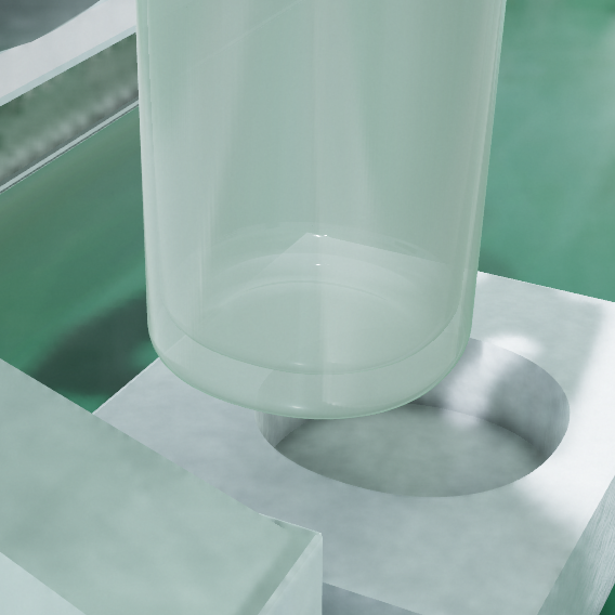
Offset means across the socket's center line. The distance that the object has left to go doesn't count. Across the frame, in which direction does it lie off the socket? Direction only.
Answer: left
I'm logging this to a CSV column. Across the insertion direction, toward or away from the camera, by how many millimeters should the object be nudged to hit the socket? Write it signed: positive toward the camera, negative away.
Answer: 1.0
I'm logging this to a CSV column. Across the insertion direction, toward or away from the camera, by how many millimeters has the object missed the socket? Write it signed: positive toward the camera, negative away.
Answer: -1.0
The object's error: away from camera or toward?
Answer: Away from the camera.
